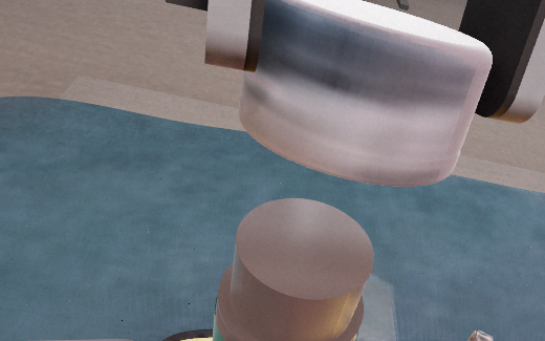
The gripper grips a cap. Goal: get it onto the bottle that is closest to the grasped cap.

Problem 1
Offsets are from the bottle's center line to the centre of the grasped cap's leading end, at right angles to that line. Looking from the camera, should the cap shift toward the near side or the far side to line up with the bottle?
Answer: Far side
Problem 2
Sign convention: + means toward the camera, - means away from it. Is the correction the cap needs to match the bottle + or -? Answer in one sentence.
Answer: The correction is -.
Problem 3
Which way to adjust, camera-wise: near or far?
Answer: Far.
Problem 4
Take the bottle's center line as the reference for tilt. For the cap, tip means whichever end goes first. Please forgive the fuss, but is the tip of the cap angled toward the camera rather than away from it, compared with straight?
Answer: Yes
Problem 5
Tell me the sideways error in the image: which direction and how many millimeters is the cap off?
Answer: Right, 2.1 mm
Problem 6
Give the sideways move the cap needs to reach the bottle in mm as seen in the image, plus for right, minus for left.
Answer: -2.1 mm
